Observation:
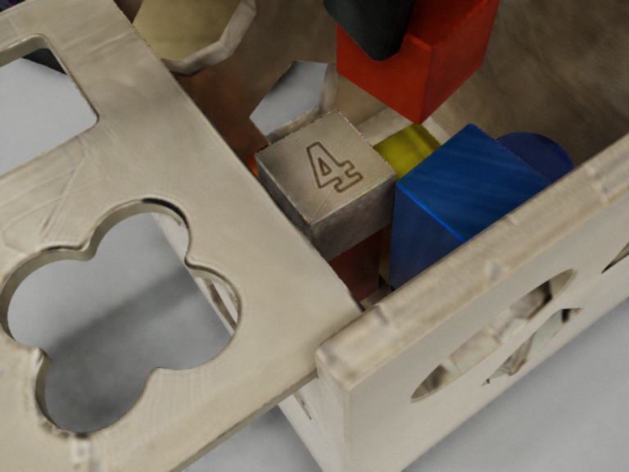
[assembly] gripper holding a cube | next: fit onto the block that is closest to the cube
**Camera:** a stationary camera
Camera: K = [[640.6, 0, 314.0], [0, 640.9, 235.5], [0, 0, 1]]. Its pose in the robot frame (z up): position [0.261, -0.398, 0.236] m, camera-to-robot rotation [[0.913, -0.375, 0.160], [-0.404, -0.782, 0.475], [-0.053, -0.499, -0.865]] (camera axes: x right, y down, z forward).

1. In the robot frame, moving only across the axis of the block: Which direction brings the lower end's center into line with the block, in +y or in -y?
-y
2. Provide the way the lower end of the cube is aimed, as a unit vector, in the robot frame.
[-0.01, 0.04, -1.00]
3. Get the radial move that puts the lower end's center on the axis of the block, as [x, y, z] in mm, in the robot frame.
[3.7, -0.9, 0.0]
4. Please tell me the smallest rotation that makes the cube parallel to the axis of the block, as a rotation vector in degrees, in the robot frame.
[-2, 0, 0]
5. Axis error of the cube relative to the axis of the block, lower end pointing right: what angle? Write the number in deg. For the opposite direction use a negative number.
-1.6
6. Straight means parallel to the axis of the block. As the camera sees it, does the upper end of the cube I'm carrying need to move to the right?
No
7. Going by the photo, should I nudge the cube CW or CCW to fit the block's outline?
Nudge it 14.1° CW.
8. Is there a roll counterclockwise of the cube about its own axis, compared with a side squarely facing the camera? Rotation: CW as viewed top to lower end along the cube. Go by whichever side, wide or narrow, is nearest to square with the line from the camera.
no
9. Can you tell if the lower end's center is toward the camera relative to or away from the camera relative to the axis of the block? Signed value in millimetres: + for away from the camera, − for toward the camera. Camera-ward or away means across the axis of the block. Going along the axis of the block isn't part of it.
-1.3
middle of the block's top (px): [410, 164]
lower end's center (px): [409, 68]
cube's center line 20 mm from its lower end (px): [417, 10]
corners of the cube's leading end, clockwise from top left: [334, 72], [401, 14], [484, 64], [418, 128]
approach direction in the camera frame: [0.05, 0.50, 0.87]
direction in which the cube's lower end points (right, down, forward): [0.03, 0.47, 0.88]
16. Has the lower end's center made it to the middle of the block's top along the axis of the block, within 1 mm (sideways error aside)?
no
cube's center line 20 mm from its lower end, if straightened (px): [415, 8]
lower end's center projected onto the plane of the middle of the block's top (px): [399, 166]
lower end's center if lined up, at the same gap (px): [423, 66]
